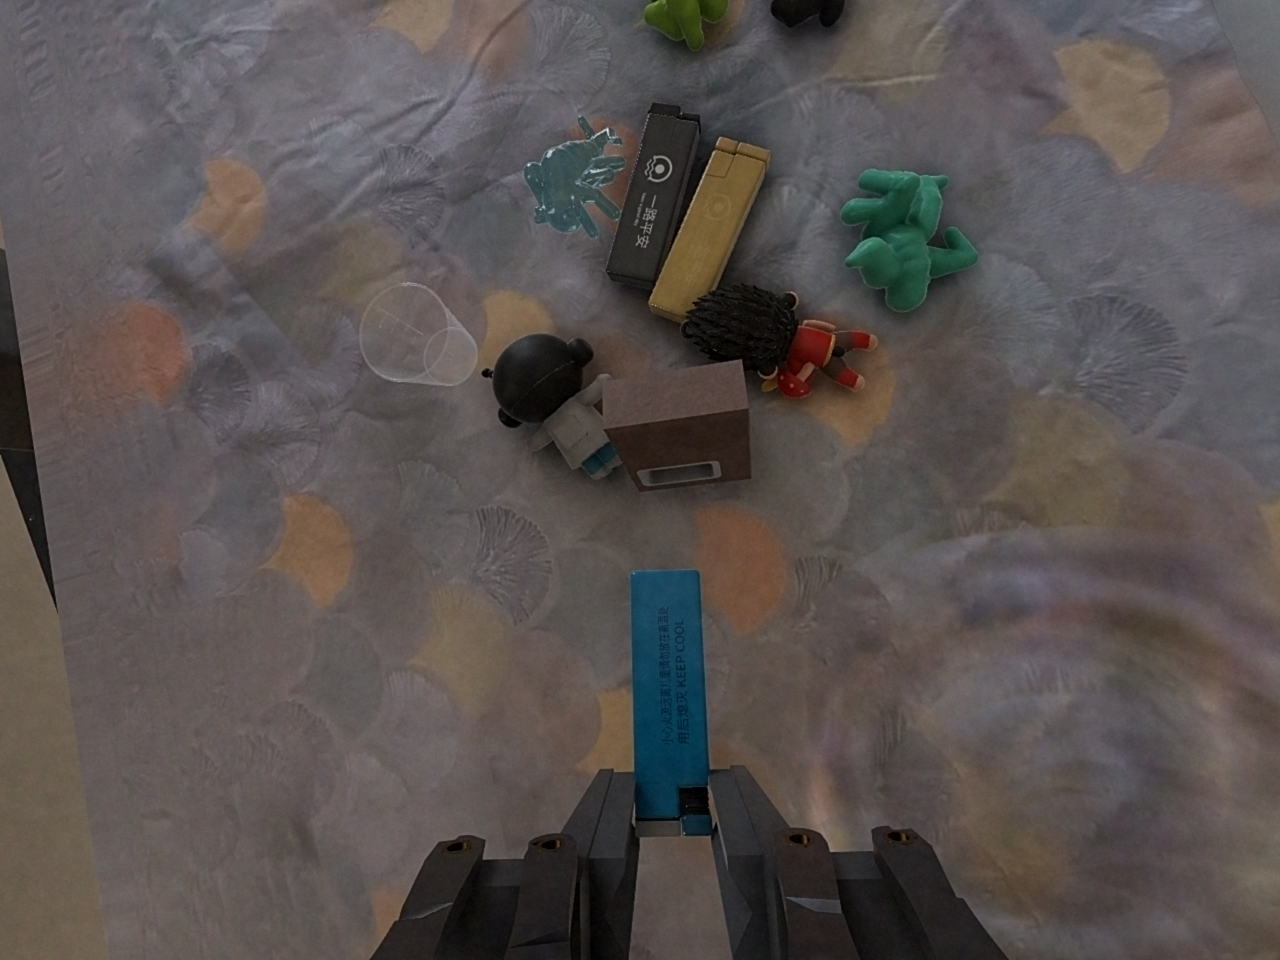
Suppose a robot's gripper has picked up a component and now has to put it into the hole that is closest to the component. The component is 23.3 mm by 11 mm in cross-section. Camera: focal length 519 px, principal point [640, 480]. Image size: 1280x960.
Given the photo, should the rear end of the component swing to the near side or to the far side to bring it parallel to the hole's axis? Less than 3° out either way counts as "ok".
Near side
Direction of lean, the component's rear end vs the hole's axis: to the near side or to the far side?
Far side
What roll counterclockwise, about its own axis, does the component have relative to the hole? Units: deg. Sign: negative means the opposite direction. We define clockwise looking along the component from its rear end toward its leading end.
-9.5
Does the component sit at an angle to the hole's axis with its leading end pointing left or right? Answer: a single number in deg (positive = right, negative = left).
1.6
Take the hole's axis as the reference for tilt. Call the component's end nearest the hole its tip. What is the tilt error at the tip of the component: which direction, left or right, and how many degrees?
Right, 1.6°
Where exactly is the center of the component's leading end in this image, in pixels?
[664, 570]
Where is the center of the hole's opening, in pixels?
[679, 474]
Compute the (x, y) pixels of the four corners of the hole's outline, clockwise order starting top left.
[643, 471], [711, 462], [714, 476], [650, 484]
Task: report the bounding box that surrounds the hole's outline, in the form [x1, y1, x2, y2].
[643, 462, 714, 484]
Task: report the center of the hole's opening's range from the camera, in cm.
19.1 cm
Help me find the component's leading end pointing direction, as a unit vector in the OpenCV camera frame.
[-0.03, -0.98, 0.21]
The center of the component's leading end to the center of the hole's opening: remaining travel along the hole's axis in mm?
35.6 mm
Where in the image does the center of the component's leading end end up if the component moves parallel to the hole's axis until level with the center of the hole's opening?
[659, 475]
